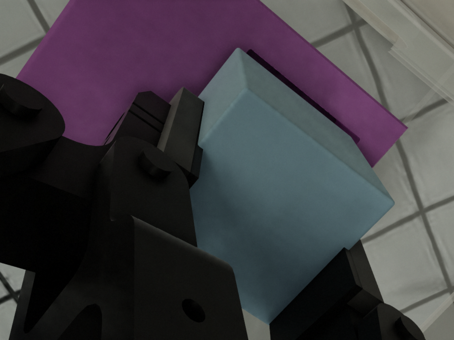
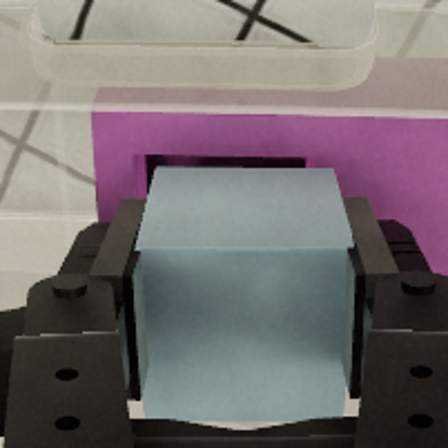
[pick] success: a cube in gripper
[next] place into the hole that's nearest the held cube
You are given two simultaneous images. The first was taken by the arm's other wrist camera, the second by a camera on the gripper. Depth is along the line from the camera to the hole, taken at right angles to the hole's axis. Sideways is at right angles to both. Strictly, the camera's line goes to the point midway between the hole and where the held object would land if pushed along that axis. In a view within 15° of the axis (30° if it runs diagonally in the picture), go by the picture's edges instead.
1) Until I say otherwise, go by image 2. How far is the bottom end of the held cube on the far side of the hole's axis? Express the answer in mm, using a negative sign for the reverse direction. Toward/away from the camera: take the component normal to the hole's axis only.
-0.4

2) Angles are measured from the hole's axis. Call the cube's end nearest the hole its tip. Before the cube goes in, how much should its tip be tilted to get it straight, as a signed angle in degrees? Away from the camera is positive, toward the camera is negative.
-7°
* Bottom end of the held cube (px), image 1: [248, 149]
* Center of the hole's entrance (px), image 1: [260, 152]
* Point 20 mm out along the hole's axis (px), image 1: [274, 178]
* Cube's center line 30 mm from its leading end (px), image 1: [257, 206]
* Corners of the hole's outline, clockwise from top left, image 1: [250, 47], [361, 139], [268, 244], [157, 166]
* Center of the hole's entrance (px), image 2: [223, 234]
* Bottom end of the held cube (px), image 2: [243, 246]
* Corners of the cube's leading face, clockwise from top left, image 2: [155, 165], [333, 166], [326, 319], [160, 318]
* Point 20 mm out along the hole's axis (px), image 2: [220, 291]
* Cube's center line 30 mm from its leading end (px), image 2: [244, 326]
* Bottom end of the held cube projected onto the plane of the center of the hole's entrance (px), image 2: [243, 233]
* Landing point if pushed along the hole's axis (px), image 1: [246, 143]
